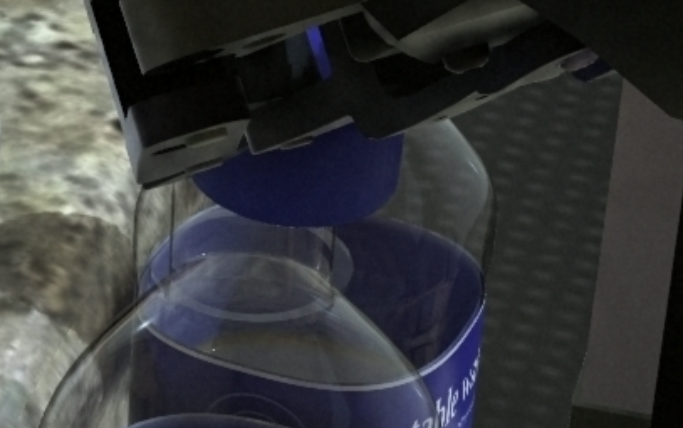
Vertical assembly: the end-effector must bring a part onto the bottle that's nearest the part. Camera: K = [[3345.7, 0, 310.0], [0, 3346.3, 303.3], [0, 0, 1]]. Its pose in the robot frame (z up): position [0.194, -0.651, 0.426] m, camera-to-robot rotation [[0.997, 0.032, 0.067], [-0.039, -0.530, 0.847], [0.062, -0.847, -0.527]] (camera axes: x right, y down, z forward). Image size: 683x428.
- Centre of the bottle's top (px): (256, 183)
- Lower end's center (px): (292, 169)
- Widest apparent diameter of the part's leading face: 212 px
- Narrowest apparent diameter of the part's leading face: 117 px
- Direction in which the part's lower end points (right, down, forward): [-0.10, 0.80, 0.58]
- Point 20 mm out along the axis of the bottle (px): (263, 67)
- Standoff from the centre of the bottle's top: 11.2 mm
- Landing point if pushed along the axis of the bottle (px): (287, 234)

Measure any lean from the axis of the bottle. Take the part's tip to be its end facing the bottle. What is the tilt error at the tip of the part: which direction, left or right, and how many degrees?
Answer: Left, 2°

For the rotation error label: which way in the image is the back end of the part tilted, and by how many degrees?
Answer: Right, 2°

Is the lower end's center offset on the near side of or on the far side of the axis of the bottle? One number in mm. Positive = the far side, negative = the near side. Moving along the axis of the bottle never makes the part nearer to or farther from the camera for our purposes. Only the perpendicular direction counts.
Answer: -14.6

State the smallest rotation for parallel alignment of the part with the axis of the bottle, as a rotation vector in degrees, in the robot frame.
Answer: [-4, -2, 0]

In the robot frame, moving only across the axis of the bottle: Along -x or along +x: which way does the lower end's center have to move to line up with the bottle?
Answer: -x

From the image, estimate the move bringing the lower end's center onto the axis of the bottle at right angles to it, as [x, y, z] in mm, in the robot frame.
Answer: [-4.4, 14.9, 0.0]

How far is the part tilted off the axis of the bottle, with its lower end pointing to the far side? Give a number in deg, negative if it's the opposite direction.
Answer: 4
